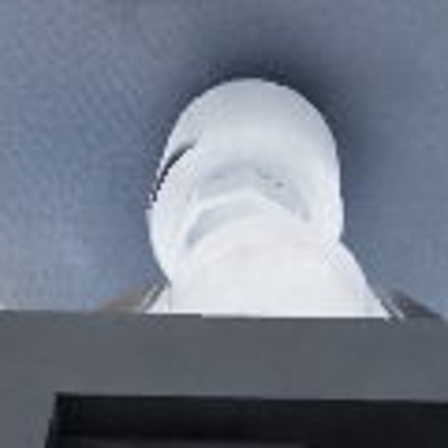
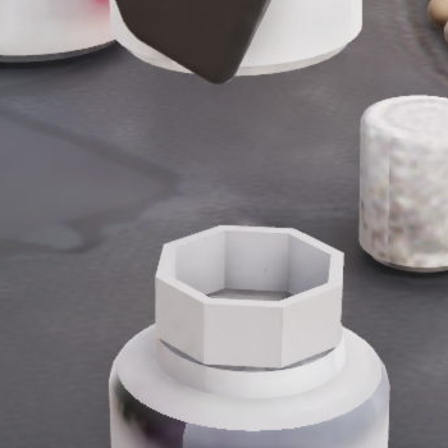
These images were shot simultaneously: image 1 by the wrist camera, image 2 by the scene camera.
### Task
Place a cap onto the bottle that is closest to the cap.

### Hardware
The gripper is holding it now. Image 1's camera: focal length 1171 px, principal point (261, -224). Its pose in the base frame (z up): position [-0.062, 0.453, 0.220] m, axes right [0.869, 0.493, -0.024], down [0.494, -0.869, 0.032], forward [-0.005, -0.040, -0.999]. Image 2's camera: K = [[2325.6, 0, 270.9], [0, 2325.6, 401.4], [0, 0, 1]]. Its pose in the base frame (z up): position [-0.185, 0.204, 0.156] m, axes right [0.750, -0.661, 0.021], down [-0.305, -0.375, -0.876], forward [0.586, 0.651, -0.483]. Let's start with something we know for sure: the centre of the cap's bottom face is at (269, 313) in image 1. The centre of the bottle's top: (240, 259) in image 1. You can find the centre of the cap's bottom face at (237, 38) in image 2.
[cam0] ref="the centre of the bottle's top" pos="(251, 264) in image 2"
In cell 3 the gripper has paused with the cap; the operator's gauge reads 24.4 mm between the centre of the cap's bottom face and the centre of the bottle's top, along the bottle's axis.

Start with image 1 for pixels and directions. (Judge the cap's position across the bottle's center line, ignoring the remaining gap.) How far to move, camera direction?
4 mm away from the camera.
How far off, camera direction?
4 mm too close to the camera.
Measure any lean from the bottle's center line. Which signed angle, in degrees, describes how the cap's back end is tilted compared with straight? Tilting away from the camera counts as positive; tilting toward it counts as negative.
-2°
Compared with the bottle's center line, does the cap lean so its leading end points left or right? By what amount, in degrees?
0°
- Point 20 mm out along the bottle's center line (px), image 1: (234, 324)
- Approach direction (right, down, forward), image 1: [0.02, -0.03, 1.00]
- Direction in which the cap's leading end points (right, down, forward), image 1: [0.02, 0.01, 1.00]
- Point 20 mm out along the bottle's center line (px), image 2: (254, 96)
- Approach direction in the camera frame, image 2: [-0.02, 0.88, 0.48]
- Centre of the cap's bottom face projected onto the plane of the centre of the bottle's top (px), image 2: (234, 242)
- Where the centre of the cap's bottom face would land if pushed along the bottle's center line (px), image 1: (272, 235)
